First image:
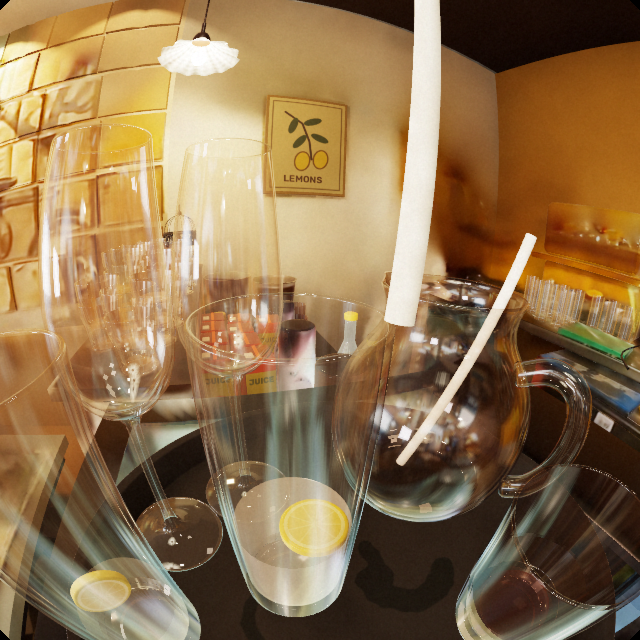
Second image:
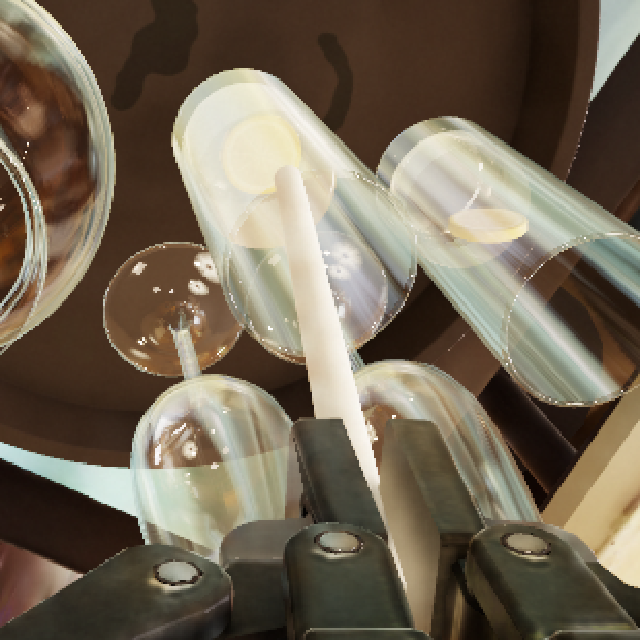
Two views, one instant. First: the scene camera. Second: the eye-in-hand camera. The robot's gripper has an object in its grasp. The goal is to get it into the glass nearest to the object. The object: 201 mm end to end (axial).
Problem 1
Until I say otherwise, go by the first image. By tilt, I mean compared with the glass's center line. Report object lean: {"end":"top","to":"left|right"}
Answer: {"end":"top","to":"right"}
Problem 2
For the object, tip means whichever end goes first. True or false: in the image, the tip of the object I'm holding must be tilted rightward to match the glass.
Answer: True
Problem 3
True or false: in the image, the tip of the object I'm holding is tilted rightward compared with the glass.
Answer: False
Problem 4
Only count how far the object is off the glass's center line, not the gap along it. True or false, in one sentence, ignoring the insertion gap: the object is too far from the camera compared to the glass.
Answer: False, it is not too far from the camera.
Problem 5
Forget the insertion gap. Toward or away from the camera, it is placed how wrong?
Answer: Too much toward the camera
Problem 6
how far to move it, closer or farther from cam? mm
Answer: farther, 7.8 mm
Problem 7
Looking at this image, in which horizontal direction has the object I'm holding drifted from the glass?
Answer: To the right.
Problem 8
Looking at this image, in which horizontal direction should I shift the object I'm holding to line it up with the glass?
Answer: To the left.
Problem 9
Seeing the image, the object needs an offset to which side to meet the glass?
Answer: The left
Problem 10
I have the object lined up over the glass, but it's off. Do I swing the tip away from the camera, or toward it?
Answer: Away from the camera.
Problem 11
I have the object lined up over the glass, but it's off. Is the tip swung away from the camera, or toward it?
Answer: Toward the camera.
